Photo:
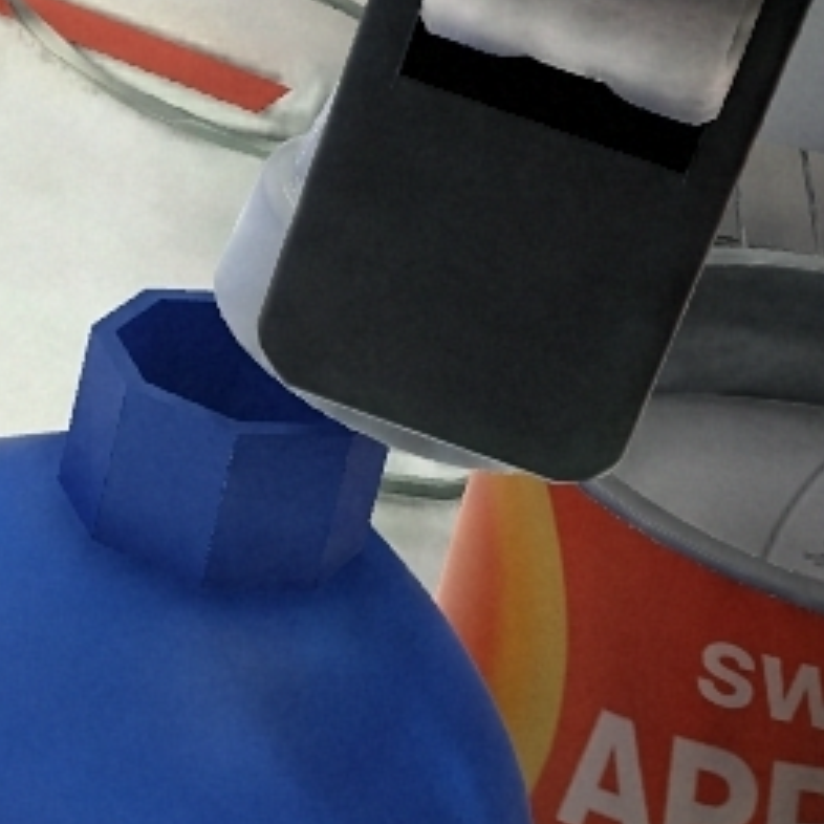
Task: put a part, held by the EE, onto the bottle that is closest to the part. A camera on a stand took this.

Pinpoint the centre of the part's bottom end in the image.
(396, 357)
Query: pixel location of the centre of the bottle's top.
(248, 359)
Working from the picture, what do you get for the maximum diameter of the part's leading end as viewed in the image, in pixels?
406
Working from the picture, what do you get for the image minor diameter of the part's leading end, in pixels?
173
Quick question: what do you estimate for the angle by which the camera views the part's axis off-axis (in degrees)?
65
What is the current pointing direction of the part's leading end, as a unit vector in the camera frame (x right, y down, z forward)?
[-0.33, 0.83, 0.45]
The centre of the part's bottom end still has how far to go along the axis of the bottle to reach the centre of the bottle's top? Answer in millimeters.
3.6 mm
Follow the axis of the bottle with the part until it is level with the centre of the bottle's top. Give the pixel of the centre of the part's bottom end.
(383, 408)
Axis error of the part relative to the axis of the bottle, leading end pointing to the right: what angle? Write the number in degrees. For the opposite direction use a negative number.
-10
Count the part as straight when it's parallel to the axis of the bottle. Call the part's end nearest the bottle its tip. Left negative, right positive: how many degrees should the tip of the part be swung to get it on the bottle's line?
10°
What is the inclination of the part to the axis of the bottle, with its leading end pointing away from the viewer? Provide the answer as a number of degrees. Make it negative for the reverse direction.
1
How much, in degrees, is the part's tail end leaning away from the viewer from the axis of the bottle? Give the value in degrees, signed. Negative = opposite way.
-1
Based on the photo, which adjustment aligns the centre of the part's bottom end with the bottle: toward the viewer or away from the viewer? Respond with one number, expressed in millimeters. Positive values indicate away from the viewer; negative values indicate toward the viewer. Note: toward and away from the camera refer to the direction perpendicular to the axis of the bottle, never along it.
2.0
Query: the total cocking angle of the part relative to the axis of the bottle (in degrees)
10
